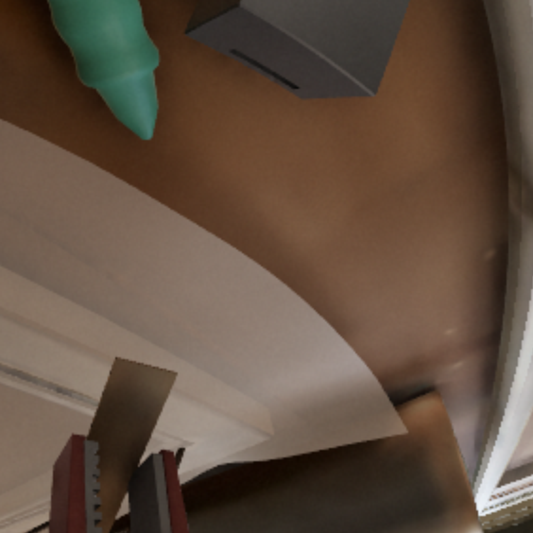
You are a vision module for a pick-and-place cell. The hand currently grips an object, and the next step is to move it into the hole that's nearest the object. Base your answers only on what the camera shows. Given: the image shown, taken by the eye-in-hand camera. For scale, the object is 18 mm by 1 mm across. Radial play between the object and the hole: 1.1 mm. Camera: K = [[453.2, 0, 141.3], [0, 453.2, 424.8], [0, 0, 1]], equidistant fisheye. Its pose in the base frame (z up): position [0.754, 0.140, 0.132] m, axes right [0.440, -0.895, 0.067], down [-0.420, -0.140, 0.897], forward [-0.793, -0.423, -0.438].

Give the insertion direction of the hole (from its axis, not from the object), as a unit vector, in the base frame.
[0.85, 0.00, -0.53]
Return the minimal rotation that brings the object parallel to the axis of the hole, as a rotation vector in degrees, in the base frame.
[0, 0, 1]
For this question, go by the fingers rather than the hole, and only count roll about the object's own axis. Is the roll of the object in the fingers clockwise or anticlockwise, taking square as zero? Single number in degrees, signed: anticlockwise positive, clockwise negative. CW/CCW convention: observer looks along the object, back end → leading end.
1
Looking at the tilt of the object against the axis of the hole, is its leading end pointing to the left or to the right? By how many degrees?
0°
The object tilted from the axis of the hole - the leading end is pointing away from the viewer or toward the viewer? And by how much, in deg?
away, 1°
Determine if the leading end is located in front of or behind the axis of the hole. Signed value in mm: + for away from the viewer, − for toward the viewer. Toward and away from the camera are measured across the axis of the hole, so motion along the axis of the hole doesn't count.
0.5
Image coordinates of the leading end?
(147, 365)
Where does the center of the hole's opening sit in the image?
(265, 69)
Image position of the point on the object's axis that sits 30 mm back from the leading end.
(111, 456)
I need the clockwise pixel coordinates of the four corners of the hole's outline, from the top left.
(227, 51), (233, 48), (300, 88), (293, 89)
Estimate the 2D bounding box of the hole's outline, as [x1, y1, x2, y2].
[227, 48, 300, 89]
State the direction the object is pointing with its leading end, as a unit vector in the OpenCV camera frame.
[0.35, -0.83, -0.43]
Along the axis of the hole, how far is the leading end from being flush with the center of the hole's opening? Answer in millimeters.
83.6 mm
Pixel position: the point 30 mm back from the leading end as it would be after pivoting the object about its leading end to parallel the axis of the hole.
(112, 455)
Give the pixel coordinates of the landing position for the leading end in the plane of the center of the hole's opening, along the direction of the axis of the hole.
(265, 70)
